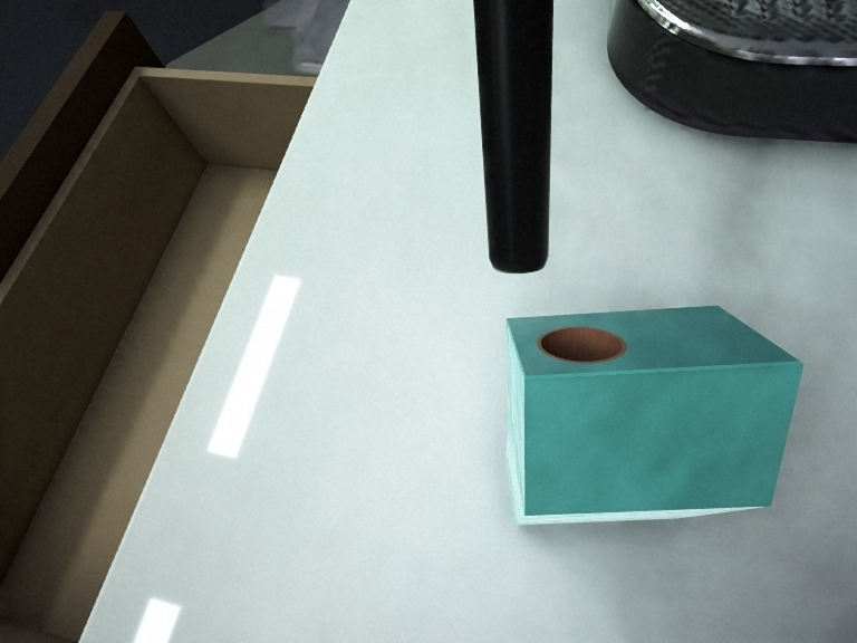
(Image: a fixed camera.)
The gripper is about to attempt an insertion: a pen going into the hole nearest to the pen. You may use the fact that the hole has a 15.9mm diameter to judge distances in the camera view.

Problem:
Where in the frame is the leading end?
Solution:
[518, 271]
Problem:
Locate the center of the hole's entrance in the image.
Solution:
[580, 343]
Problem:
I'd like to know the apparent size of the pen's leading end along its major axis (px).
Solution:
53 px
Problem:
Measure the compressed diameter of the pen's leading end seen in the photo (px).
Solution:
14 px
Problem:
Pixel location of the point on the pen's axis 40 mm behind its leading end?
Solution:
[513, 30]
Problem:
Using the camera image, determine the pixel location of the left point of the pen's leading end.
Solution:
[492, 272]
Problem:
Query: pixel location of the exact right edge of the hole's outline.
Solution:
[622, 344]
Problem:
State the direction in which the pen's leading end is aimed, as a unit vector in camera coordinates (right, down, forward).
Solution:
[0.09, 0.93, 0.36]
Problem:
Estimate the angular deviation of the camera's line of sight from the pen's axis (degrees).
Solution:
74.2 deg
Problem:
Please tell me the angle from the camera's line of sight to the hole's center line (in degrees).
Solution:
65.1 deg
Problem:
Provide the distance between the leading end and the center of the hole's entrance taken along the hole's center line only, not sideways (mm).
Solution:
16.8 mm
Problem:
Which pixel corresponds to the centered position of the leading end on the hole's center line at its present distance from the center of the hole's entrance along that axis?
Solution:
[583, 264]
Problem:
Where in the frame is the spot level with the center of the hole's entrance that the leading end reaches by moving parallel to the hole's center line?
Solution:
[519, 351]
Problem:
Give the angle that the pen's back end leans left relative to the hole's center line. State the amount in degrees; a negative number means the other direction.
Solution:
0.8
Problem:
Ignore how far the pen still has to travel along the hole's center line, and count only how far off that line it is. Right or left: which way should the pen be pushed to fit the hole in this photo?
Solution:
It should be pushed to the right.
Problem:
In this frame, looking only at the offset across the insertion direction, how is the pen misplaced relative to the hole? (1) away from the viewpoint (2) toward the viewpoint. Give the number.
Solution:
2
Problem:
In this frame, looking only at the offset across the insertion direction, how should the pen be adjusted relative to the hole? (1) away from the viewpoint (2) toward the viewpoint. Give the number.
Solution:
1
